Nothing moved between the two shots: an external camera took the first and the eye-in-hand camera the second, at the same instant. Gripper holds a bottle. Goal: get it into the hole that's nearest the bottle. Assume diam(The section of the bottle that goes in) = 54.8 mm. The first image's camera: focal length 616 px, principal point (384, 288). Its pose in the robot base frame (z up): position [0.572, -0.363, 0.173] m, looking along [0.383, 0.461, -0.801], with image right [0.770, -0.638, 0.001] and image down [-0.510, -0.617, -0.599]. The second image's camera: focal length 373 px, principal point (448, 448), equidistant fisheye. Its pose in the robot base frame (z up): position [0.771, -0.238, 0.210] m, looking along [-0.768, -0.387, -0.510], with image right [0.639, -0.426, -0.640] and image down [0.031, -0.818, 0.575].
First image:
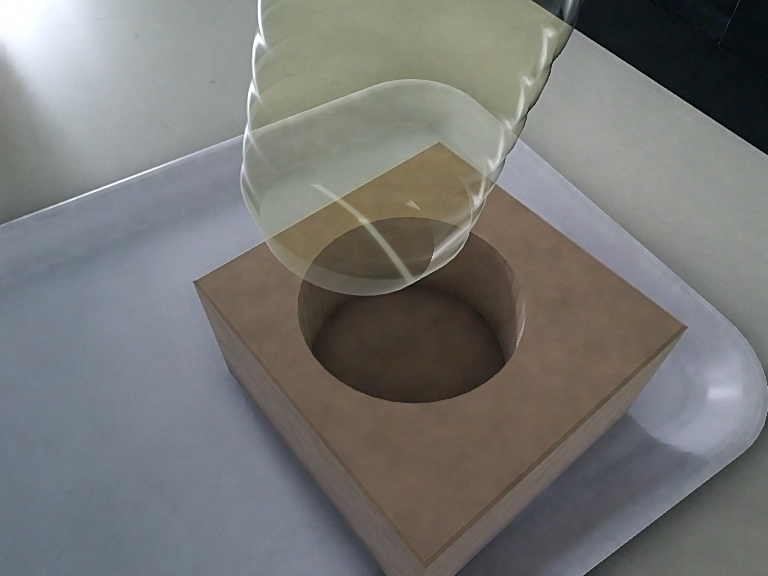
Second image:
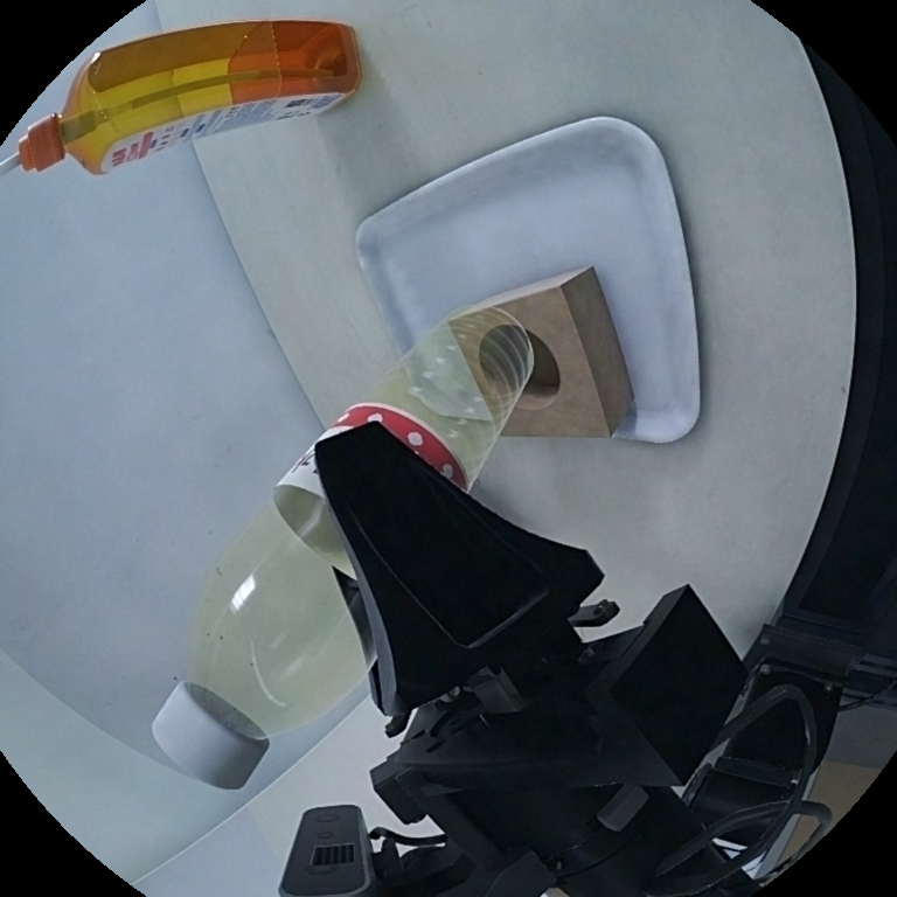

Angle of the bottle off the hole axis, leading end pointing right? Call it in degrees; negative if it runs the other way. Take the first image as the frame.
-14
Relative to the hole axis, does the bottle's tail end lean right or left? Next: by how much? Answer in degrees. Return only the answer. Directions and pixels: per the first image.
14 degrees right
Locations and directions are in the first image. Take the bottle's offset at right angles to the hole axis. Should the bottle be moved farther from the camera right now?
No
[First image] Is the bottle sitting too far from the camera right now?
Yes
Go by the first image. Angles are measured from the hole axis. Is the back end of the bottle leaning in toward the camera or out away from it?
away
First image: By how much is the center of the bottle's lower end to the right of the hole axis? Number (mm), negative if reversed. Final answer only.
-15.1
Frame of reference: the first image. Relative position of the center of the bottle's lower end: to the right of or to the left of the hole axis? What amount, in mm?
15.1 mm left
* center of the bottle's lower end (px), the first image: (349, 226)
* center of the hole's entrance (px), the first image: (411, 299)
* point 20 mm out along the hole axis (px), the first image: (414, 246)
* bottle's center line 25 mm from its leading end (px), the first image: (373, 145)
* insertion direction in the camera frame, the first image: [0.00, 0.60, 0.80]
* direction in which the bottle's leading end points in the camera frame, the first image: [-0.25, 0.63, 0.74]
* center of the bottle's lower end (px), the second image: (490, 342)
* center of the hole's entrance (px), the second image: (517, 369)
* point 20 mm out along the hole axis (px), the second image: (498, 385)
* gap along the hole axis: 9.9 mm
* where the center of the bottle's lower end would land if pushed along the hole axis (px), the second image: (500, 336)
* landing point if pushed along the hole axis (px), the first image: (351, 251)
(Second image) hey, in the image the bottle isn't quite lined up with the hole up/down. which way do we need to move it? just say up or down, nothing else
down
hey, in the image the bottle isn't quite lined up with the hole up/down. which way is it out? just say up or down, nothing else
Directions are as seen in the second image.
up
